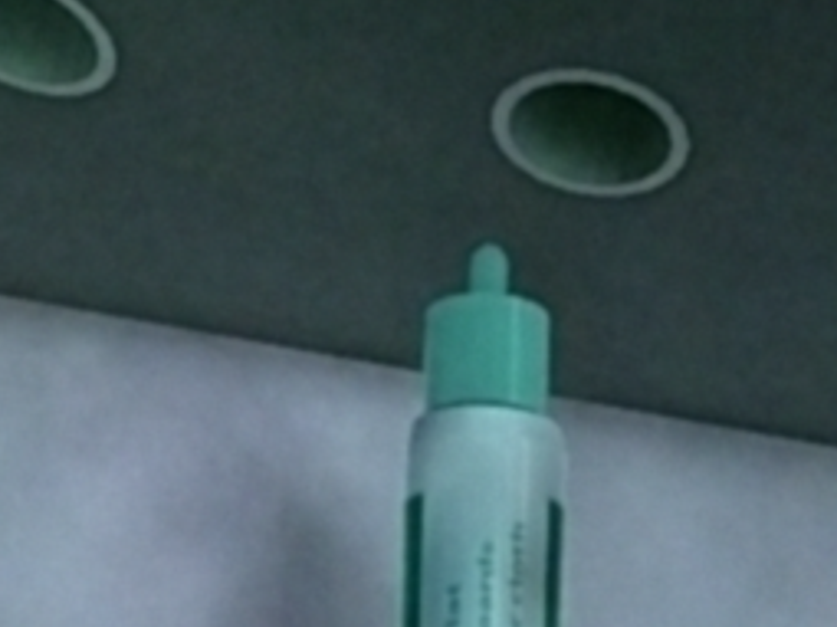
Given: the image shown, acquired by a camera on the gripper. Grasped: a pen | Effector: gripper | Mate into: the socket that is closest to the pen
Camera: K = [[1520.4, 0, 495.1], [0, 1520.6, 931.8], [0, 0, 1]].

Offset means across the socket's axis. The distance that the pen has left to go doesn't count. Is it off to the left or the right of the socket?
left
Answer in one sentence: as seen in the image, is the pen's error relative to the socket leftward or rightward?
Its error is leftward.
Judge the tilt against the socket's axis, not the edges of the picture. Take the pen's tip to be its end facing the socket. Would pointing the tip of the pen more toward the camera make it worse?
Yes
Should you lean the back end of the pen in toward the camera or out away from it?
toward
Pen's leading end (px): (489, 245)
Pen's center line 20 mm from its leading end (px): (483, 443)
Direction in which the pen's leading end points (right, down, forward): [0.03, -1.00, -0.01]
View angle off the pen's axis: 66 degrees
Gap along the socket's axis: 13 mm
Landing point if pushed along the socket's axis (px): (511, 123)
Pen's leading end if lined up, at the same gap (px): (568, 259)
